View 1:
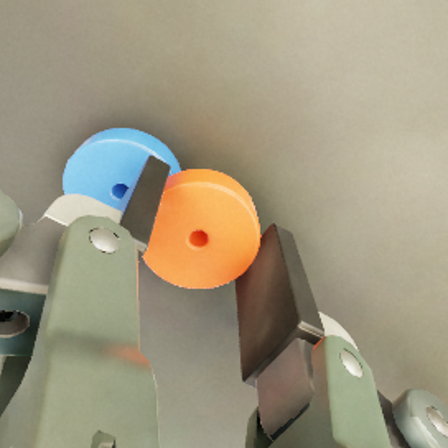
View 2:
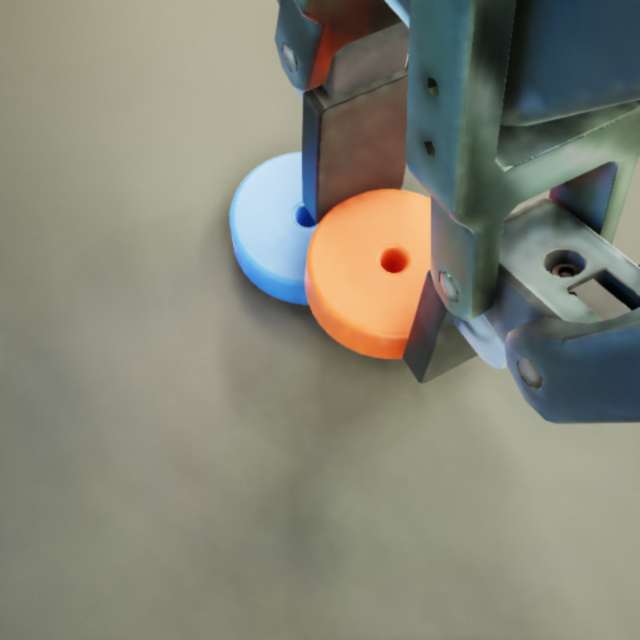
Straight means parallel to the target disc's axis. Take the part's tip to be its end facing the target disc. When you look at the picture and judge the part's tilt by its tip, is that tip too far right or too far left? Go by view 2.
The tip is too far left.
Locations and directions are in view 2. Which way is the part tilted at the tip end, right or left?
Left
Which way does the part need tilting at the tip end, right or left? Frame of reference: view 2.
Right
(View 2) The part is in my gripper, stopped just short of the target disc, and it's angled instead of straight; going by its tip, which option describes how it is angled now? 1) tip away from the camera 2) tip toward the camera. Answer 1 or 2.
2
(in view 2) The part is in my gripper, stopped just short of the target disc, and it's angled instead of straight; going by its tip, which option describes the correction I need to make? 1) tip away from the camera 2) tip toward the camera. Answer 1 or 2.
1
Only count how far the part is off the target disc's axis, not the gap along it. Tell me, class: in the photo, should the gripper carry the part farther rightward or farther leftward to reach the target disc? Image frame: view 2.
It should carry it farther leftward.
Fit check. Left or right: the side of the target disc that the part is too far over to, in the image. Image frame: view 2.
Right
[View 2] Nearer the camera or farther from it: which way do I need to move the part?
Farther from it.
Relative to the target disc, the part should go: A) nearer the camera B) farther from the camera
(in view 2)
B
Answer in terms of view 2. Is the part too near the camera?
Yes
